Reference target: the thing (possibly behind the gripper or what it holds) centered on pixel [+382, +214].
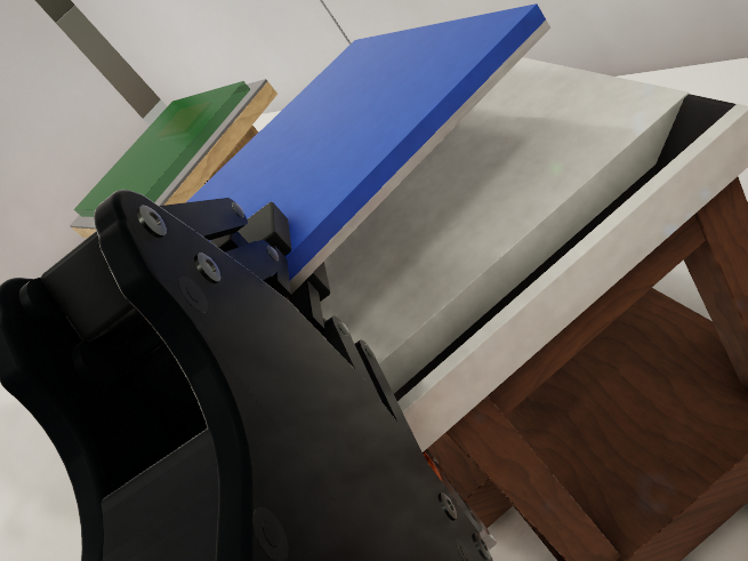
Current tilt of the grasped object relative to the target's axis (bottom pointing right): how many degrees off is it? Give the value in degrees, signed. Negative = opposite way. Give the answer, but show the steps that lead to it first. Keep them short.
Bottom at (318,163)
10 mm back along its center line: (297,137)
If it were straight, that would be at (298,137)
The difference has a component of 0.4 px left
At about 3.56 px/mm, that's 0.4 / 3.56 = 0.1 mm
Its upper end leans asin(0.1 / 10) = 1° that way, so its bottom points right
=> 1

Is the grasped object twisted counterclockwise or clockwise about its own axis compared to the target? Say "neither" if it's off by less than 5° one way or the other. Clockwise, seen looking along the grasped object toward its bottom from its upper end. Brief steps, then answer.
Across its bottom, its midline runs from (188,292) to (438,44)
Matched to the target, that would run from (183,282) to (453,43)
So it's rolled about 10° counterclockwise
=> counterclockwise

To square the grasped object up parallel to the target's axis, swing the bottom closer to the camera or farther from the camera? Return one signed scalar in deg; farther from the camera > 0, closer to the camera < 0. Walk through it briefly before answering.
If it were straight, the grasped object would be seen about 65° from end-on
It's seen about 71° from end-on
Its upper end leans 71 - 65 = 6° farther from the camera, so its bottom points closer to the camera
=> 6

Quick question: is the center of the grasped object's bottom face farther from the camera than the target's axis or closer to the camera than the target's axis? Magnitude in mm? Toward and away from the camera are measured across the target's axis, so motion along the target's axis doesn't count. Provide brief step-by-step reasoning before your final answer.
Bottom at (318,163), target at (382,214)
Gap along the axis ≈ 31.3 mm
Pushed straight on, it lands at (375,234)
Its miss has a component of 11.2 px closer to the camera
Scale that way ≈ 1.69 px/mm
Offset = 11.2 / 1.69 = 6.6 mm
=> closer, 6.6 mm

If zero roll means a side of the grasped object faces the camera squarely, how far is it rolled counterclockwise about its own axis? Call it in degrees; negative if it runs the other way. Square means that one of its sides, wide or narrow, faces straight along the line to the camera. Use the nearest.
14
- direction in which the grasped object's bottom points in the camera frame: [0.61, 0.69, 0.40]
